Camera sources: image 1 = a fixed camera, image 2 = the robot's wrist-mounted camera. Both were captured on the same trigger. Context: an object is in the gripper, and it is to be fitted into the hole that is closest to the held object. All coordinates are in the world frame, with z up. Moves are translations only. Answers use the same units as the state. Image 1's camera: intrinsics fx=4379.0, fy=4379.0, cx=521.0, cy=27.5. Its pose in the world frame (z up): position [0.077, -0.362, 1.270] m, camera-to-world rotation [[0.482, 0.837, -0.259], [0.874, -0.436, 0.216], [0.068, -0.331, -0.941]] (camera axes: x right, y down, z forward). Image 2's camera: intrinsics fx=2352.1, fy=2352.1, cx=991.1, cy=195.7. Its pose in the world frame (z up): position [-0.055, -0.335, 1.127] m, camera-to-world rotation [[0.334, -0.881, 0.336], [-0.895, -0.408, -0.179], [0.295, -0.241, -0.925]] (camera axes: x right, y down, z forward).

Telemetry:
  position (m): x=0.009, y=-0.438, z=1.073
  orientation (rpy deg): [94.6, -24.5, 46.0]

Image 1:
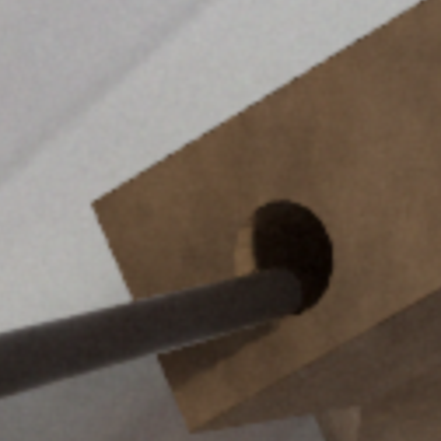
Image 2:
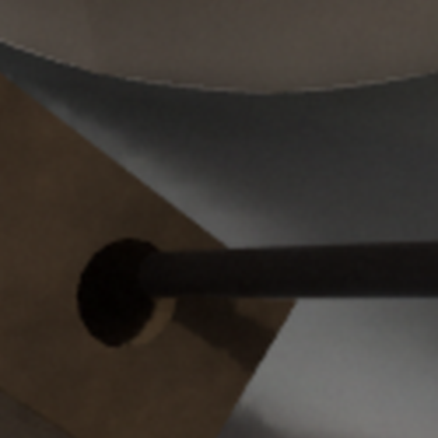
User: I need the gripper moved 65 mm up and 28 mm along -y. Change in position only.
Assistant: x=0.000, y=-0.028, z=0.065
